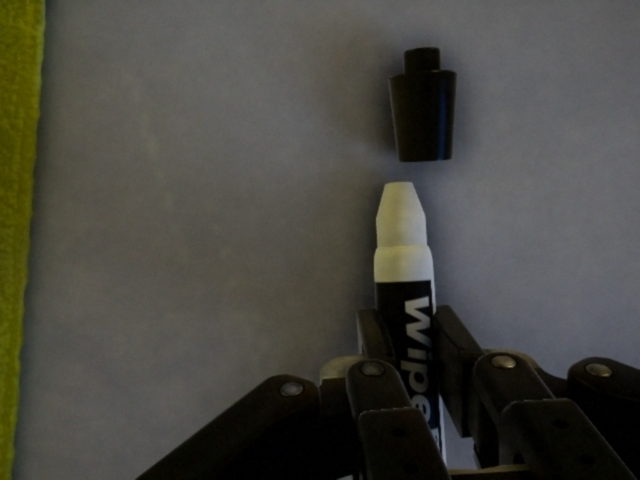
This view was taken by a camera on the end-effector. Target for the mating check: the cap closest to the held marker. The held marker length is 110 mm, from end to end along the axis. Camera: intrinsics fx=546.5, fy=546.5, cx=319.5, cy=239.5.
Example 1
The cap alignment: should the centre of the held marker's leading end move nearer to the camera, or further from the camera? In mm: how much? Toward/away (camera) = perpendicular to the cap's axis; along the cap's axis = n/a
Unclear from this view: somewhere between 20 mm nearer and 10 mm further. A closer look or another angle would help.
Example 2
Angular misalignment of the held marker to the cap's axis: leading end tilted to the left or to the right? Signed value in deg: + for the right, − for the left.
-1
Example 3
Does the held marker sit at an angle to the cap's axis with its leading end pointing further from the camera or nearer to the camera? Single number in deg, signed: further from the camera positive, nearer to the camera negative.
12
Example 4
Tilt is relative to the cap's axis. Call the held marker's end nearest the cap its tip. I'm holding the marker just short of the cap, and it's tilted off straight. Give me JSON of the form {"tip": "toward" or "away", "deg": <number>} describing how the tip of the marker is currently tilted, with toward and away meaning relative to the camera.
{"tip": "away", "deg": 12}
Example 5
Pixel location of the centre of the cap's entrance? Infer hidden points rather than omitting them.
(425, 159)
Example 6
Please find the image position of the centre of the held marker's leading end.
(398, 183)
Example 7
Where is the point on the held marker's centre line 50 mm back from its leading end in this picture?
(407, 354)
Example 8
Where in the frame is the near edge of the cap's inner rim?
(425, 160)
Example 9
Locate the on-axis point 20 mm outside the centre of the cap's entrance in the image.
(427, 228)
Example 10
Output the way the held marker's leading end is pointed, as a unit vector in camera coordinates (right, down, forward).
[-0.05, -1.00, 0.05]
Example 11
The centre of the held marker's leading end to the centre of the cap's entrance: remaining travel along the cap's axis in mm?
7 mm
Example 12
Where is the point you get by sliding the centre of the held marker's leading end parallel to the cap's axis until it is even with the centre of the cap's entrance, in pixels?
(397, 160)
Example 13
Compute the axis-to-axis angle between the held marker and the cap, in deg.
12°
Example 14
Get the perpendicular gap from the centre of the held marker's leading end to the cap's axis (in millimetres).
8 mm
